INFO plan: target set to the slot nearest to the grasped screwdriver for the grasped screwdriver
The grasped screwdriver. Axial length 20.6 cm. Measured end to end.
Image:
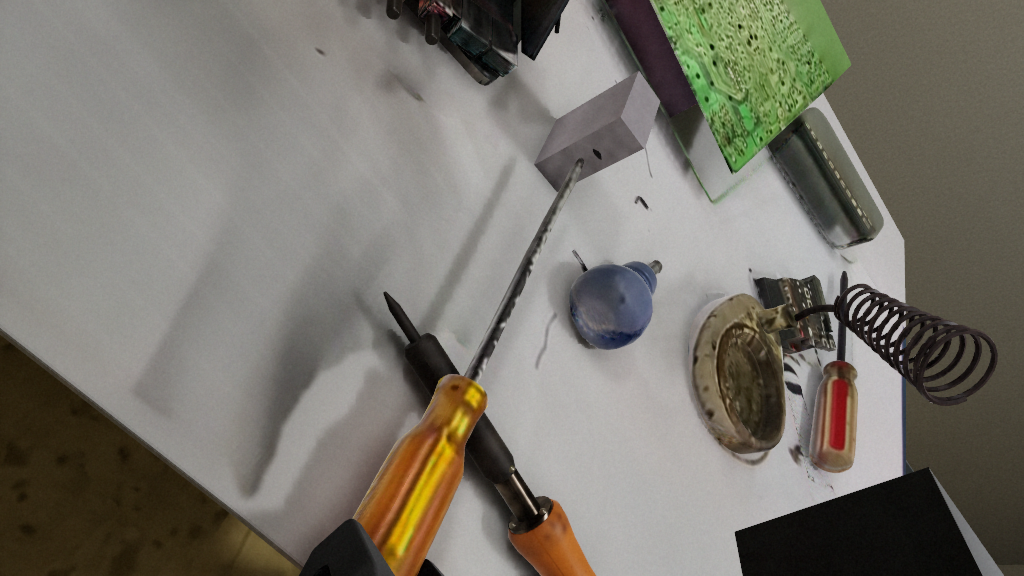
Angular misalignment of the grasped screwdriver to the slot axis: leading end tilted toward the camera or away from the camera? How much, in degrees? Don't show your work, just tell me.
toward, 2°
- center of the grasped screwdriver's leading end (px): (582, 159)
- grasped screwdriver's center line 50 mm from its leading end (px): (543, 233)
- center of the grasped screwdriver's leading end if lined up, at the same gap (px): (595, 160)
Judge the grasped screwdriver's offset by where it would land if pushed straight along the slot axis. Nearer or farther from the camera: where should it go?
nearer
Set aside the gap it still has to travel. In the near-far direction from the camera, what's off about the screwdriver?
It's too far from the camera.
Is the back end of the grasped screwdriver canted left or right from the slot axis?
left
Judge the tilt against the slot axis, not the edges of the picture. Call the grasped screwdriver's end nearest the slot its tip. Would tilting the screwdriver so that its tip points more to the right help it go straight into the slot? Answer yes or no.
no
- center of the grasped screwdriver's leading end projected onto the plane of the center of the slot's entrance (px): (584, 152)
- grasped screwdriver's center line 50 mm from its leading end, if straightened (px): (550, 232)
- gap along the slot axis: 5 mm
